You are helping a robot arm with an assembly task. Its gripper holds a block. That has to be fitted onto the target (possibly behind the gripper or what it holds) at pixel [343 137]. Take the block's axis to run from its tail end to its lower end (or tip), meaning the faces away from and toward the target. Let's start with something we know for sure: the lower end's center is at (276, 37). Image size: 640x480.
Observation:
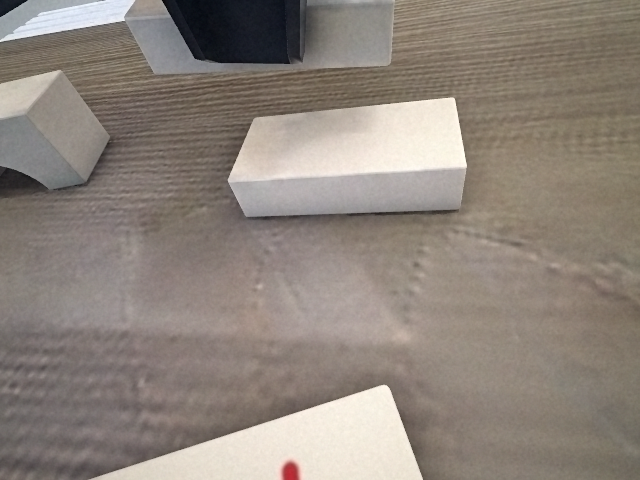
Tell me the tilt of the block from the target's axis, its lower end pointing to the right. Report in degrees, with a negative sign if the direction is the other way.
-3
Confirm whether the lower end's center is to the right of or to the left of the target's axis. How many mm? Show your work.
Lower end at (276, 37), target at (343, 137)
Gap along the axis ≈ 21.2 mm
Pushed straight on, it lands at (295, 107)
Its miss has a component of 40.2 px to the left
Scale that way ≈ 3.42 px/mm
Offset = 40.2 / 3.42 = 11.8 mm
=> Left, 11.8 mm
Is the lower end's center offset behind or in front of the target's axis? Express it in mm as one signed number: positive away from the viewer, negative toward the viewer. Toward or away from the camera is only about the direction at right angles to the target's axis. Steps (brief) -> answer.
Lower end at (276, 37), target at (343, 137)
Gap along the axis ≈ 21.2 mm
Pushed straight on, it lands at (295, 107)
Its miss has a component of 39.9 px away from the viewer
Scale that way ≈ 1.9 px/mm
Offset = 39.9 / 1.9 = 21.0 mm
=> 21.0
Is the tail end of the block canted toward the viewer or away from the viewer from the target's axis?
Toward
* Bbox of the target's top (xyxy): [225, 95, 469, 181]
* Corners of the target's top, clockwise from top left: (252, 116), (455, 95), (469, 167), (225, 181)
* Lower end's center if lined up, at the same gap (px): (330, 60)
